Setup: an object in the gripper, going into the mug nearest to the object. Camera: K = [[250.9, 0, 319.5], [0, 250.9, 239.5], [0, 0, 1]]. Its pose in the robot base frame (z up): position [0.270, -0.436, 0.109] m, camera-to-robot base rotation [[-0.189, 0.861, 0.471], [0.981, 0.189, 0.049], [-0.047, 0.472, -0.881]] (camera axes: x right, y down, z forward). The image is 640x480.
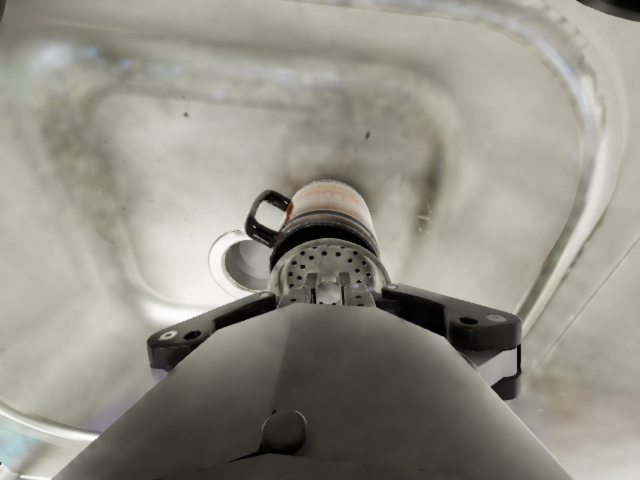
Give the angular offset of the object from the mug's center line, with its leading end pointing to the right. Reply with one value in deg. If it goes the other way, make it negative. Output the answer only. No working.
0
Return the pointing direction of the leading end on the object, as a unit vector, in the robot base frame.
[0.08, 0.01, -1.00]
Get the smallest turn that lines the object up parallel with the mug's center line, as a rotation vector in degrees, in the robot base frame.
[-1, 5, 0]
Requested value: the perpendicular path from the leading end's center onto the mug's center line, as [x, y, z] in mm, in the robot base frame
[0.5, -3.7, 0.0]
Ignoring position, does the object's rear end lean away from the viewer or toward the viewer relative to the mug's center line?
Toward
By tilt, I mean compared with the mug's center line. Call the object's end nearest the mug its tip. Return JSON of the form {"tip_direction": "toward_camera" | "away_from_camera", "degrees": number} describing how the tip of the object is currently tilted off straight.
{"tip_direction": "away_from_camera", "degrees": 5}
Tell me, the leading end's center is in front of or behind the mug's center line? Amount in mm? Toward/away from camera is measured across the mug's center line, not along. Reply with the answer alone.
0.1 mm behind
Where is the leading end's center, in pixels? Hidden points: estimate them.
(329, 279)
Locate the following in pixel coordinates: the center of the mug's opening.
(324, 274)
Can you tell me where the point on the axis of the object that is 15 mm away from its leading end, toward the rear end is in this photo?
(329, 291)
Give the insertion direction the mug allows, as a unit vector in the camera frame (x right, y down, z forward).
[0.05, -0.47, 0.88]
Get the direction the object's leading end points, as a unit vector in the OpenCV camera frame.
[0.05, -0.40, 0.92]
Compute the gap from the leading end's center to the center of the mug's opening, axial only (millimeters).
6.5
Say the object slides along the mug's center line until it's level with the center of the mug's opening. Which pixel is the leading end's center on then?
(329, 274)
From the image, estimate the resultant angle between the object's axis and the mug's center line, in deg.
5
